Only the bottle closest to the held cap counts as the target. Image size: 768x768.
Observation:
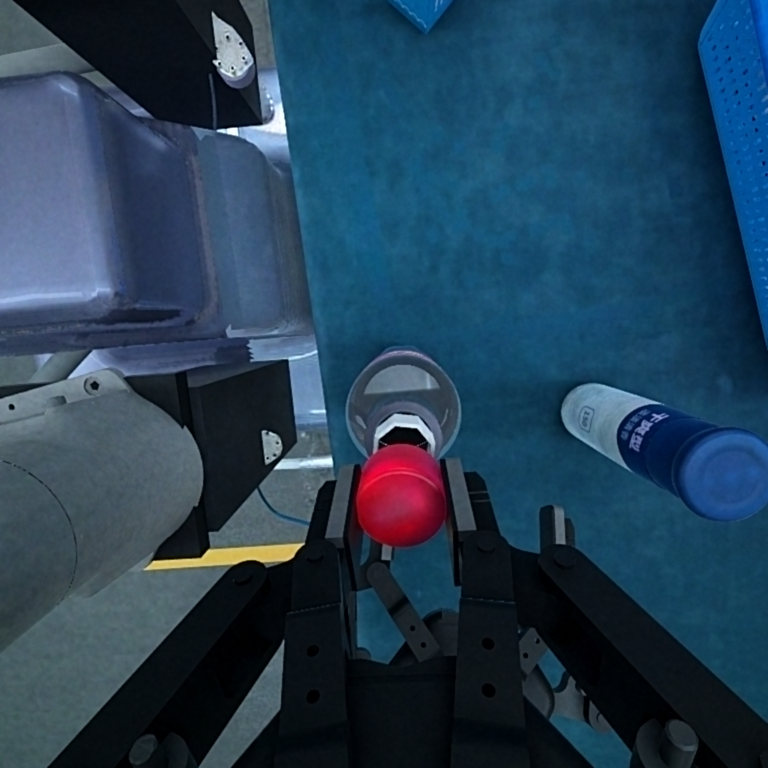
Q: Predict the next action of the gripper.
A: Swing the held cap's back end 8 degrees closer to the camera, pivoting on its leading end. Shift the held cap 8.9 mm closer to the camera. Then slide it straight on.

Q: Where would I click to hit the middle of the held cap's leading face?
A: (401, 482)

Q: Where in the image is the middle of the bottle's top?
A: (403, 452)

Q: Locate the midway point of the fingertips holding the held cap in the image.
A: (401, 493)

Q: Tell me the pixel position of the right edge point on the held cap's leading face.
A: (443, 482)

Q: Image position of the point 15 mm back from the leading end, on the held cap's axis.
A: (401, 503)

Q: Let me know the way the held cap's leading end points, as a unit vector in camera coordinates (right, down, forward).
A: [0.05, -0.26, 0.96]

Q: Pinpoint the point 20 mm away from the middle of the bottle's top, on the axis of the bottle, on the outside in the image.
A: (403, 469)

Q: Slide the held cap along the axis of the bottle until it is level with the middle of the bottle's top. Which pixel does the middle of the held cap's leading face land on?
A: (401, 475)
